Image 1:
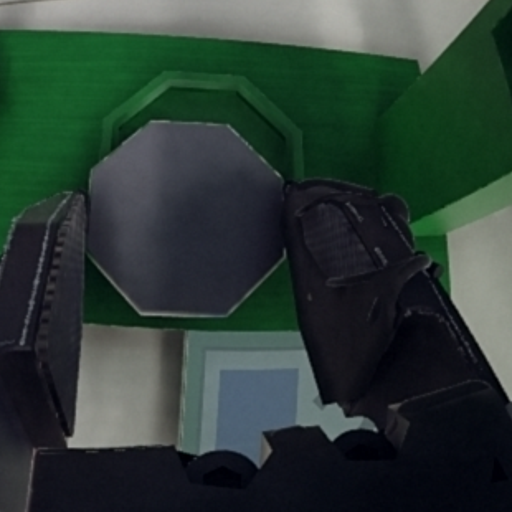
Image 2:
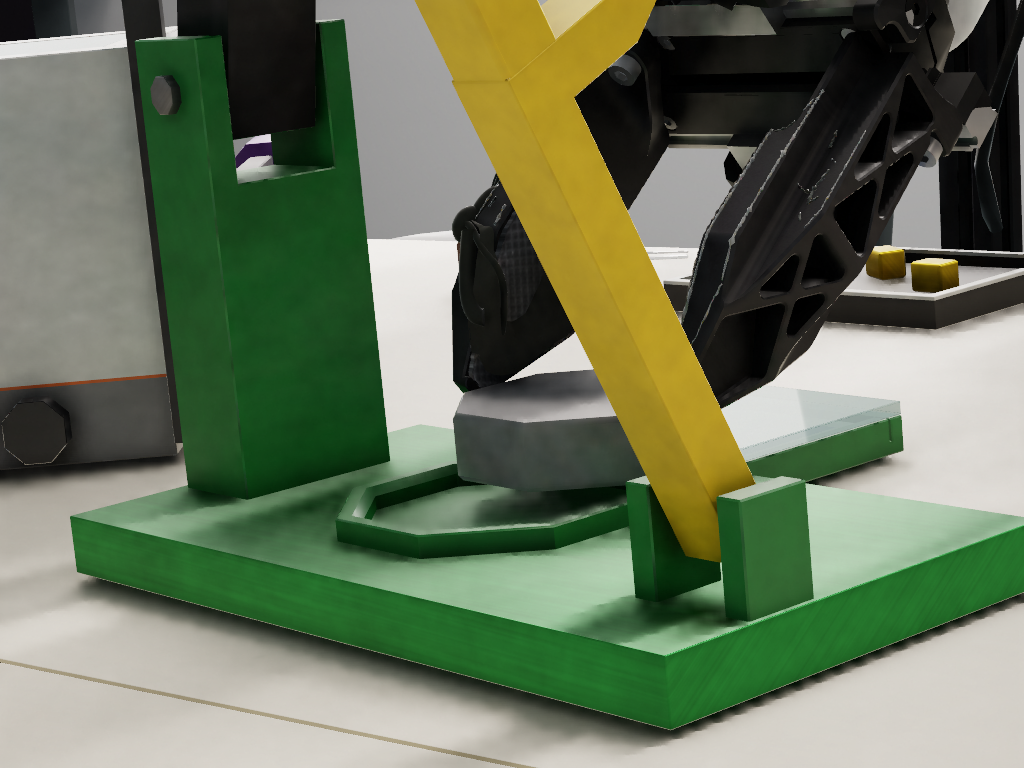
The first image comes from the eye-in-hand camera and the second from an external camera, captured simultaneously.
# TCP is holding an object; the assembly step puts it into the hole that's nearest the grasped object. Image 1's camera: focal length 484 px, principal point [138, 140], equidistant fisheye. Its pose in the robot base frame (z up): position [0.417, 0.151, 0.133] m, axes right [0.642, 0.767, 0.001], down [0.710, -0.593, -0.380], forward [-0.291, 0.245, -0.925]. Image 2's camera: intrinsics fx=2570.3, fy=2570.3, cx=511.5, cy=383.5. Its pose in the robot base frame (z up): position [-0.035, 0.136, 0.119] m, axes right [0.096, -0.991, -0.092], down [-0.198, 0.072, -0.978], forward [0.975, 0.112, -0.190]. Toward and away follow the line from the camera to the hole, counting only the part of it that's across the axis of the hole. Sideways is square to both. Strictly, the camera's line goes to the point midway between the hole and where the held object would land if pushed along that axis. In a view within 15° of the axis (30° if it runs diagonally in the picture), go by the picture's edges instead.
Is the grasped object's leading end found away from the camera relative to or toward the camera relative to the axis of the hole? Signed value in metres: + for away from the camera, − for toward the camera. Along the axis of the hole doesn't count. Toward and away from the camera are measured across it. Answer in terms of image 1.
-0.0174

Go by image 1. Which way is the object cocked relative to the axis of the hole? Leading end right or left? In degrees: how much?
0°
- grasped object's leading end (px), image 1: [183, 224]
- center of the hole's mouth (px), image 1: [203, 164]
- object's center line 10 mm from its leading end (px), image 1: [187, 215]
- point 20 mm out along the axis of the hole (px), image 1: [214, 133]
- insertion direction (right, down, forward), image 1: [0.00, 0.38, 0.92]
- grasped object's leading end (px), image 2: [587, 459]
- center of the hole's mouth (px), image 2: [498, 491]
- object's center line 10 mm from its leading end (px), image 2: [582, 404]
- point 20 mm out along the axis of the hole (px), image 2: [487, 378]
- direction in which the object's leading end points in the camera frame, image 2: [0.09, 0.98, 0.19]
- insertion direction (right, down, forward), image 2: [0.09, 0.98, 0.19]
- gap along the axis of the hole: 0.0025 m
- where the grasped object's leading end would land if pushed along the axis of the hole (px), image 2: [588, 473]
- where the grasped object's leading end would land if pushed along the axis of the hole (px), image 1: [182, 227]
